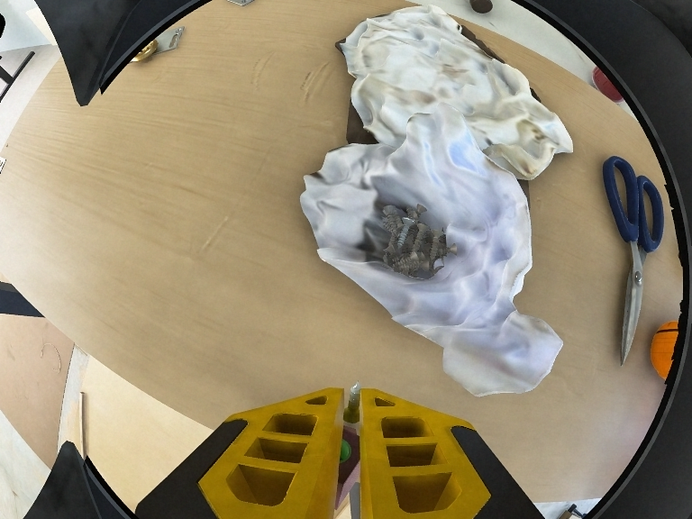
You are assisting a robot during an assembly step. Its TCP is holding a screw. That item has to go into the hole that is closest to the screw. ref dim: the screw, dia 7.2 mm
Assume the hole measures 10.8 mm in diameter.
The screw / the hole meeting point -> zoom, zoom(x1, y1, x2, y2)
zoom(270, 350, 420, 500)
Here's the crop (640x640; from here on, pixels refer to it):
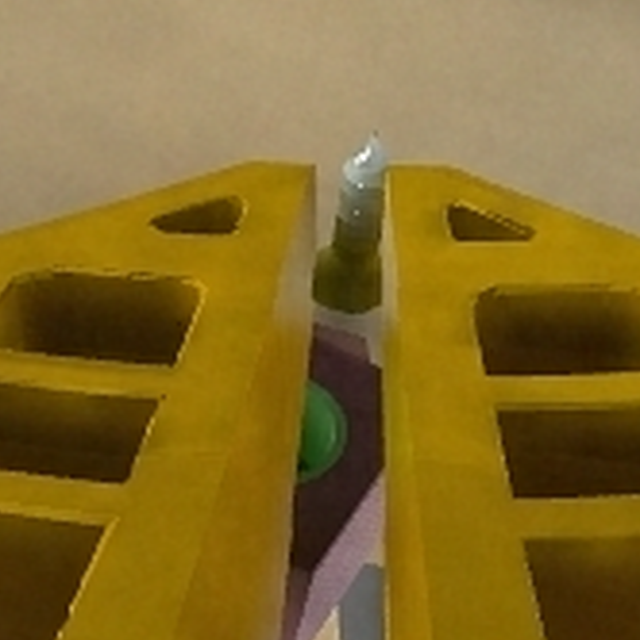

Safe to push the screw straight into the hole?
No. Shift the screw 4 mm to the left and 3 mm nearer to the camera. Then push it straight in.

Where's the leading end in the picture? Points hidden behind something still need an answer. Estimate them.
(347, 285)

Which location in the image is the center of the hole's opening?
(269, 425)

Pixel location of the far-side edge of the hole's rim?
(280, 378)

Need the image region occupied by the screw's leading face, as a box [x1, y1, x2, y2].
[300, 253, 394, 319]

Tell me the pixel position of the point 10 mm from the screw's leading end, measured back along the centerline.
(364, 196)

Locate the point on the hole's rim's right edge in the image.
(335, 437)

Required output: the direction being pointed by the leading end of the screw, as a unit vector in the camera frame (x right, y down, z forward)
[-0.11, 0.94, 0.32]

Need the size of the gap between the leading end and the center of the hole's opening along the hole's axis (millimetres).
16

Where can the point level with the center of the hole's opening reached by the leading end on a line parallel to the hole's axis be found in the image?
(320, 407)

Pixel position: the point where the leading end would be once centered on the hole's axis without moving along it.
(291, 303)
